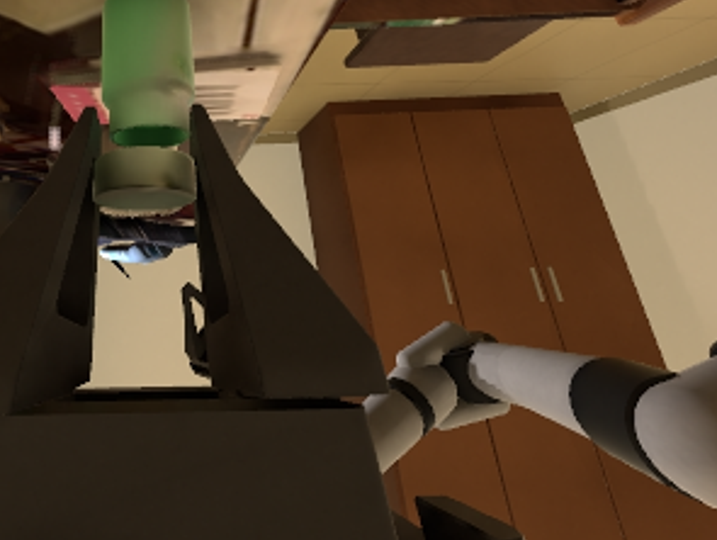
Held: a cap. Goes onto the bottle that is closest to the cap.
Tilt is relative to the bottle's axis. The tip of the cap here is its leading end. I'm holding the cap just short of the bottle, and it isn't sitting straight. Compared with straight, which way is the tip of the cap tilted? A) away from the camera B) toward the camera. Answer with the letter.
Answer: A
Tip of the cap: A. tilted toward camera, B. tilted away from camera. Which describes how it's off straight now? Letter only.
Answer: B
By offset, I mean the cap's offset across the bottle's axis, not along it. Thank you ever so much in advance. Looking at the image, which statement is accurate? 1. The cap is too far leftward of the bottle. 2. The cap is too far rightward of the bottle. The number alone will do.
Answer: 1
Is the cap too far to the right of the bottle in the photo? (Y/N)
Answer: N
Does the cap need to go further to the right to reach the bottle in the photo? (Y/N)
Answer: Y
